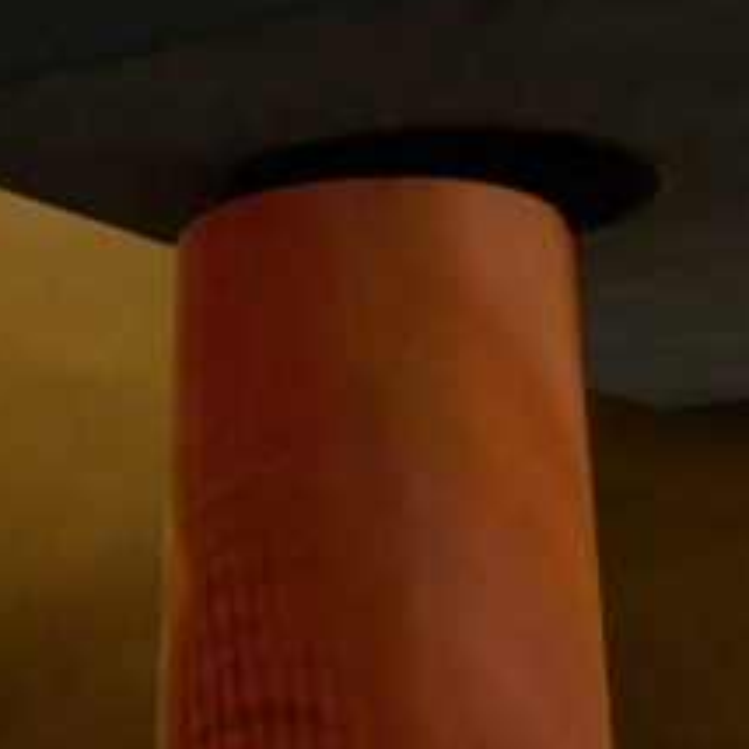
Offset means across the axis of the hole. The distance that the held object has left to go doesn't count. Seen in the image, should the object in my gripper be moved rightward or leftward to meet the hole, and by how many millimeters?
Rightward, 4.5 mm
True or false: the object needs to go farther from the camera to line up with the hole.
False
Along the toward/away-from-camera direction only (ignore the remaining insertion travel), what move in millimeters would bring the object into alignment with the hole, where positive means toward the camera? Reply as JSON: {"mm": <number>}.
{"mm": 2.7}
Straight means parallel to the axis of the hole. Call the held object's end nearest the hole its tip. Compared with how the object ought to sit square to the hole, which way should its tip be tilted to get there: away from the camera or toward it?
Toward it
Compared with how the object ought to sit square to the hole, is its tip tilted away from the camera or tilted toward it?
Away from the camera
